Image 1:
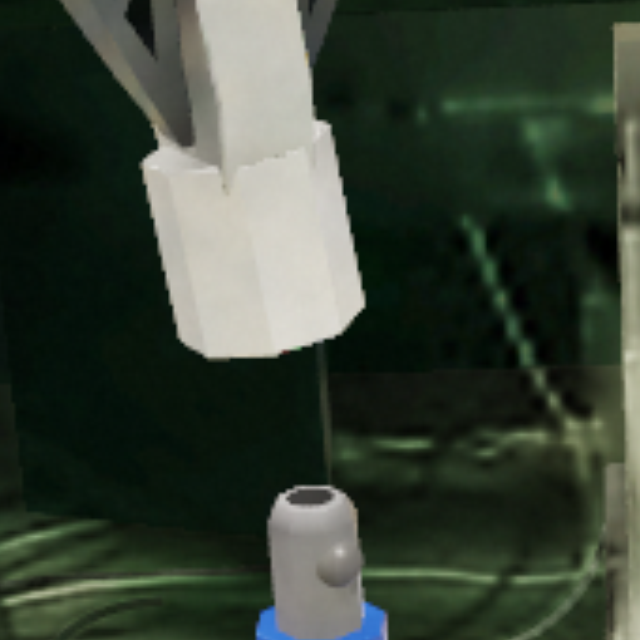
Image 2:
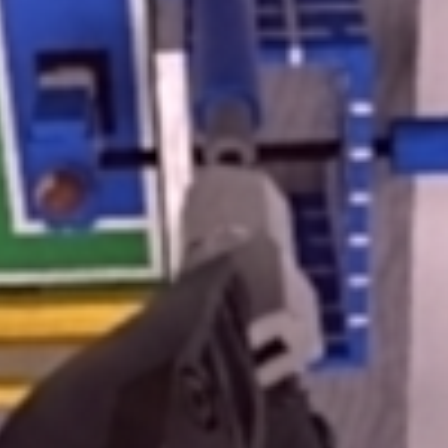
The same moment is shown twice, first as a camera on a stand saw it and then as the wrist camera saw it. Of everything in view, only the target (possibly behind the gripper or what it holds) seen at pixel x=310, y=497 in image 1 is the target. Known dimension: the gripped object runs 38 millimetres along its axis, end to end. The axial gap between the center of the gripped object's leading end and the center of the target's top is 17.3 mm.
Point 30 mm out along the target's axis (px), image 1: [285, 194]
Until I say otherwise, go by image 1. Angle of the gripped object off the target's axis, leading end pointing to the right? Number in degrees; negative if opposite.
6.4
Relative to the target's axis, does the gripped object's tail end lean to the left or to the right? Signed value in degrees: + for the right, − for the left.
-6.4
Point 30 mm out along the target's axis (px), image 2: [235, 278]
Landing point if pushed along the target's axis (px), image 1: [287, 497]
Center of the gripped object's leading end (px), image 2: [232, 213]
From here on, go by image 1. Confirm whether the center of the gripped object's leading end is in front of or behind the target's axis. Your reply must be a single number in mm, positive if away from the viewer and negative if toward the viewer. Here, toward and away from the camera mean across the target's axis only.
0
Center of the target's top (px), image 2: [230, 159]
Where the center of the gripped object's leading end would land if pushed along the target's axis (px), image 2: [229, 148]
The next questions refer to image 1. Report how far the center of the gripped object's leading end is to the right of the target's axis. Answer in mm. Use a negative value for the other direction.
-2
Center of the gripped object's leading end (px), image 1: [272, 326]
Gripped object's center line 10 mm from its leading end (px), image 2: [233, 248]
